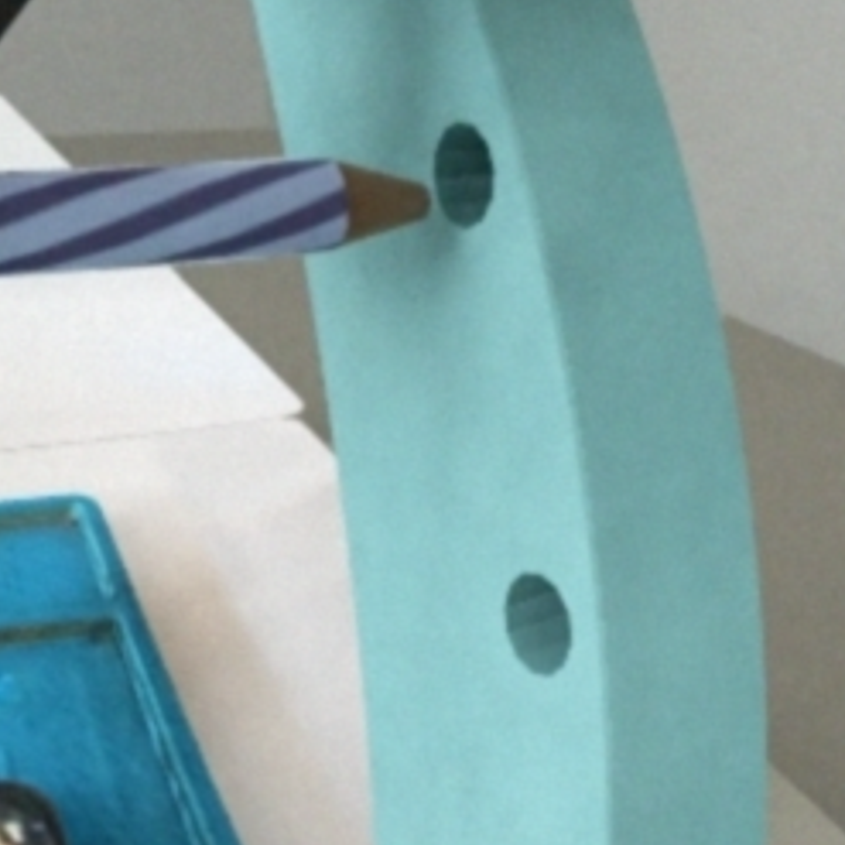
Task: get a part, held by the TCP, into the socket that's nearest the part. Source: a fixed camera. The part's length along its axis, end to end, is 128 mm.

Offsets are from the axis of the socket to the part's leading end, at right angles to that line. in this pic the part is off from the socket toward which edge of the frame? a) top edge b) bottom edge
b
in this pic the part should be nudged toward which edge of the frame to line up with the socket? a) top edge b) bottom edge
a
